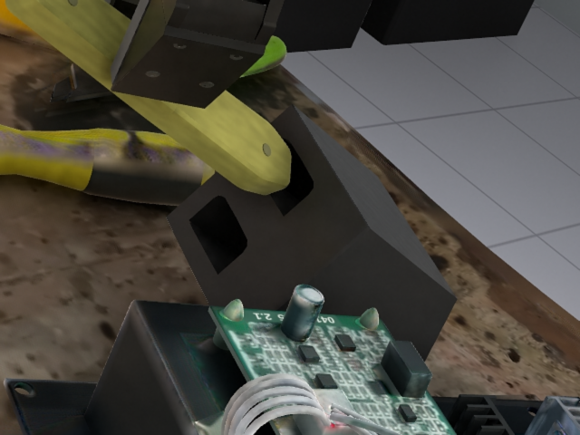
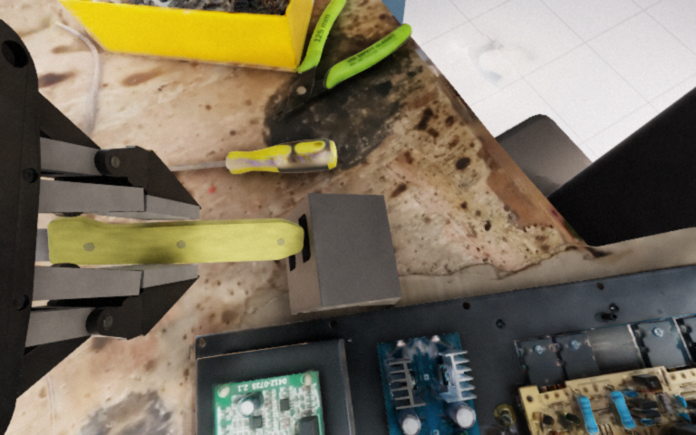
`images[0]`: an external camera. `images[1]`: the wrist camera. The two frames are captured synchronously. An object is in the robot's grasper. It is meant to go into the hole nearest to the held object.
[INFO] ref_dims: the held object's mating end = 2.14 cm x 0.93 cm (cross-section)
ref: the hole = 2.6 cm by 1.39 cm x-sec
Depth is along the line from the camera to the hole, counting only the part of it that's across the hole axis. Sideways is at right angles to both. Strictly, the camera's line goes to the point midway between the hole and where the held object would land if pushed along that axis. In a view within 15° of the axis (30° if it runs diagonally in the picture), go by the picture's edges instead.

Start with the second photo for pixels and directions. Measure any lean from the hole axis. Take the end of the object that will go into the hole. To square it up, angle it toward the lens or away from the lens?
Away from the lens

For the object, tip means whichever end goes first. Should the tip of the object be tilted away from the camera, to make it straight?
Yes

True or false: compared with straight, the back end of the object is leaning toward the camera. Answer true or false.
false
